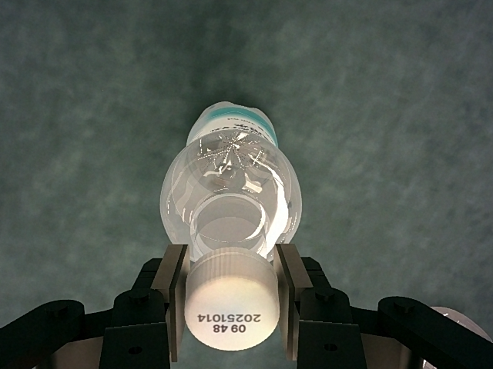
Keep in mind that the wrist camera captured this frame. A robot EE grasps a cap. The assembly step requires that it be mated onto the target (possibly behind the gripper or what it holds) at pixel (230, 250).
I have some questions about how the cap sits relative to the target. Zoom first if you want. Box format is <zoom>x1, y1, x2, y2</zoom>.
<zoom>90, 159, 300, 369</zoom>
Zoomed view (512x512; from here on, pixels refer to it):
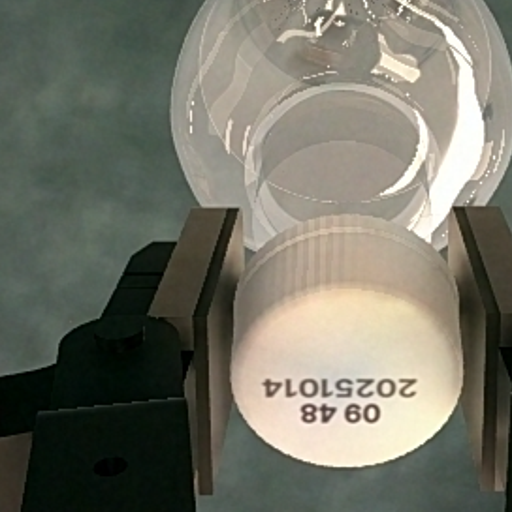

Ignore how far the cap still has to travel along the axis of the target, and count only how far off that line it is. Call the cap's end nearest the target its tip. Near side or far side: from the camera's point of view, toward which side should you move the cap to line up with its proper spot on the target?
Near side

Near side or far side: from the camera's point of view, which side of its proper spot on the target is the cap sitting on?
Far side

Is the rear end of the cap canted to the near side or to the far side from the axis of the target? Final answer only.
far side
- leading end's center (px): (347, 308)
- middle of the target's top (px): (342, 224)
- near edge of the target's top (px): (343, 140)
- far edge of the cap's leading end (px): (345, 396)
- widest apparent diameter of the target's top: 181 px
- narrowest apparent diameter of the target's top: 161 px
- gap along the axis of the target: 5.8 mm
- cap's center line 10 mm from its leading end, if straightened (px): (346, 350)
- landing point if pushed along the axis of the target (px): (347, 286)
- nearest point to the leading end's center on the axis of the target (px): (342, 243)
